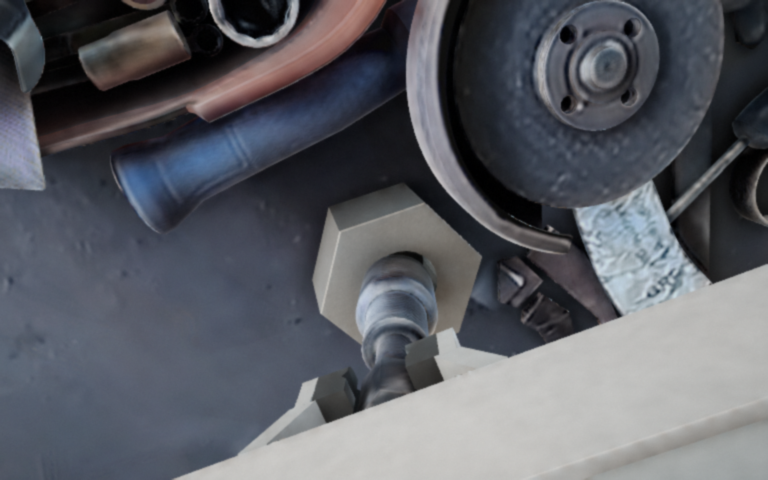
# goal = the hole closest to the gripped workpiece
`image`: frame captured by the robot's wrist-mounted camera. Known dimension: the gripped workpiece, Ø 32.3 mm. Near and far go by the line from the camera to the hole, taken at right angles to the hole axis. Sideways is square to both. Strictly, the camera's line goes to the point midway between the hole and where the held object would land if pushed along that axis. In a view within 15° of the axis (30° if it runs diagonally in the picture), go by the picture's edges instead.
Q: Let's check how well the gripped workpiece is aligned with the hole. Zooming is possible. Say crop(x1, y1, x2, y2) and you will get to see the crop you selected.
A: crop(330, 180, 590, 440)
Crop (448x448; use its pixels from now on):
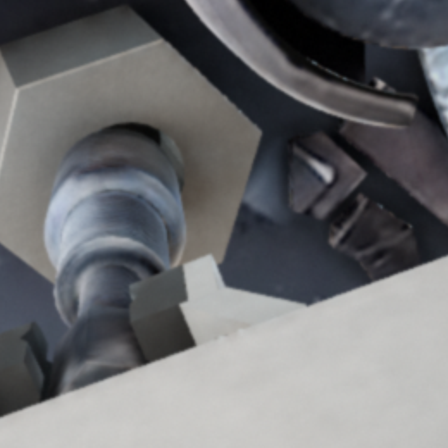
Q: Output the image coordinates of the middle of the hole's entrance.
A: (125, 180)
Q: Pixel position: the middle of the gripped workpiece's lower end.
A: (116, 187)
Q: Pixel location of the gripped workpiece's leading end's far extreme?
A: (144, 238)
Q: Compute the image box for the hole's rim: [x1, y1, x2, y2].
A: [64, 122, 184, 237]
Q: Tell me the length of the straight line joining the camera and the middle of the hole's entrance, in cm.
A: 26.8 cm
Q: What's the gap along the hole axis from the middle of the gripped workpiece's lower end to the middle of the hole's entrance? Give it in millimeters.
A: 4 mm
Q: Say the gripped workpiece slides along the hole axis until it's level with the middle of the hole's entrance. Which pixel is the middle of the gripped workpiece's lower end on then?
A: (112, 181)
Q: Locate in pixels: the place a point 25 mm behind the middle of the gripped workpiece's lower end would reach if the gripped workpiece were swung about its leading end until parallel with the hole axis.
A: (139, 227)
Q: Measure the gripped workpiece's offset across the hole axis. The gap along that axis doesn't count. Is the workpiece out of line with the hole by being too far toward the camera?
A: Yes
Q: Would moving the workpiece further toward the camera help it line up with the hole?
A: No
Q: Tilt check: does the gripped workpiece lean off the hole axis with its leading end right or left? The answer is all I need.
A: Right
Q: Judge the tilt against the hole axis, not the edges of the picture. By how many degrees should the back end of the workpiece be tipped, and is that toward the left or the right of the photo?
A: 9°, toward the right.
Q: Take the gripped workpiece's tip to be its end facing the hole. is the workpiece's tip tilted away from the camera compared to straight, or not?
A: yes
